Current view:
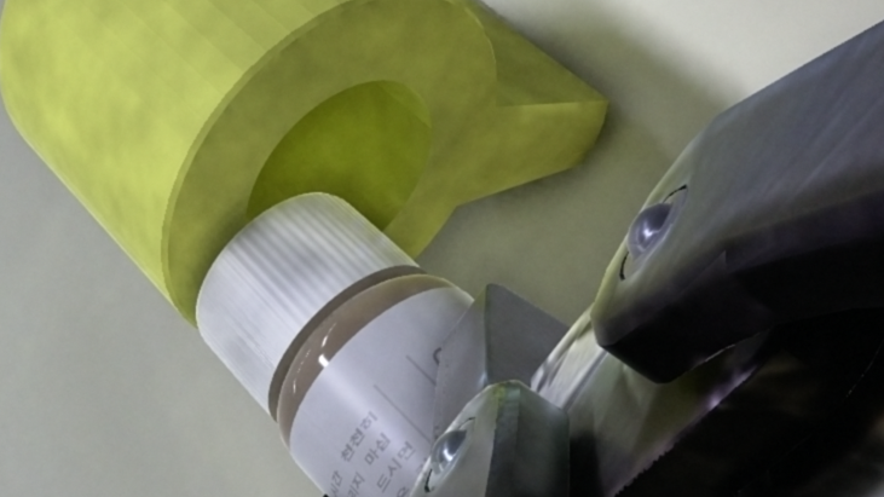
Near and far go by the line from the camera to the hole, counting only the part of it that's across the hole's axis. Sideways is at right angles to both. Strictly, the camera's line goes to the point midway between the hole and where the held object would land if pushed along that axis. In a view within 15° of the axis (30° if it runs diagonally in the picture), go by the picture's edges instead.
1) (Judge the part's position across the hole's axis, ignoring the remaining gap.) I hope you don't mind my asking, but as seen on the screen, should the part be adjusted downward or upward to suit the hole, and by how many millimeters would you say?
Upward, 11.6 mm
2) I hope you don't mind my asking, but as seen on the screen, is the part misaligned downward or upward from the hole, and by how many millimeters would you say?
Downward, 11.6 mm
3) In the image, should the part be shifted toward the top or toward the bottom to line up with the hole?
Toward the top
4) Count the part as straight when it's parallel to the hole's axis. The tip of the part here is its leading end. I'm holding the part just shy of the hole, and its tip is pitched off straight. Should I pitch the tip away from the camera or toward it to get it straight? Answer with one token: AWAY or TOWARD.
AWAY
